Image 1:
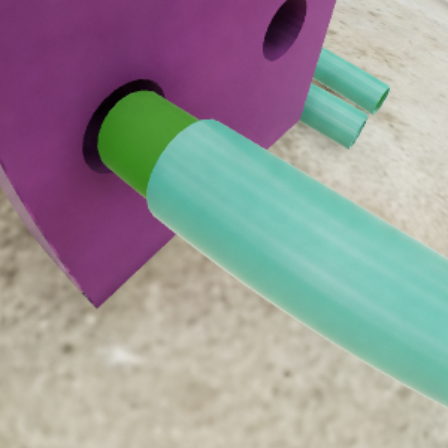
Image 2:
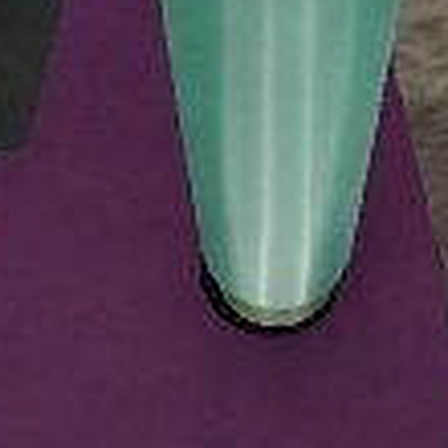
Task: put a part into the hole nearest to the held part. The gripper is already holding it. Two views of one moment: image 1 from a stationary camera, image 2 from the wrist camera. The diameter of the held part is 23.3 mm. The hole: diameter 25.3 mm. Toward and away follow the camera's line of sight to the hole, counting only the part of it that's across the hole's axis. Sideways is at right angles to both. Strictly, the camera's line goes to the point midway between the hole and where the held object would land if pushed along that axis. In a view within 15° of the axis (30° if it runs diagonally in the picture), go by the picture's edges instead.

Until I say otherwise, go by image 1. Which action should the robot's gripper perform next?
Tilt the part's tail end 2.3 degrees down in the image and 2.7 degrees away from the camera, pivoting on its leading end. Shift the part 2 mm away from the camera. Then guide it straight in.

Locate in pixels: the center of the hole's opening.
(126,128)

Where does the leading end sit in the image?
(130,129)

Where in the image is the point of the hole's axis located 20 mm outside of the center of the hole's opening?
(186,175)

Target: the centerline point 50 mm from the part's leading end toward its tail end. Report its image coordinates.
(320,257)

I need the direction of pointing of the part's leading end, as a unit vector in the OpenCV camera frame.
[-0.82, -0.49, 0.30]

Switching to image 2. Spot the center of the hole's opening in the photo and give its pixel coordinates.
(271,268)

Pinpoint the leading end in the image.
(276,272)

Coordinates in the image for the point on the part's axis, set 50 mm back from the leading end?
(277,162)

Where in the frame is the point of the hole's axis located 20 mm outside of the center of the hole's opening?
(272,224)

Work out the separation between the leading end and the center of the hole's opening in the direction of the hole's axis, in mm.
2 mm

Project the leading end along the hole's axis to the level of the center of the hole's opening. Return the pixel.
(275,277)

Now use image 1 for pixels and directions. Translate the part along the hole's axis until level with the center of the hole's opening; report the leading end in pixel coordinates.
(124,123)

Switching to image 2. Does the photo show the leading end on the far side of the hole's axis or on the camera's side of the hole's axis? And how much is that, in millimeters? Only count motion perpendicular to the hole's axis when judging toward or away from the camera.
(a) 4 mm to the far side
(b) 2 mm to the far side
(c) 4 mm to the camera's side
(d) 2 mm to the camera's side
d
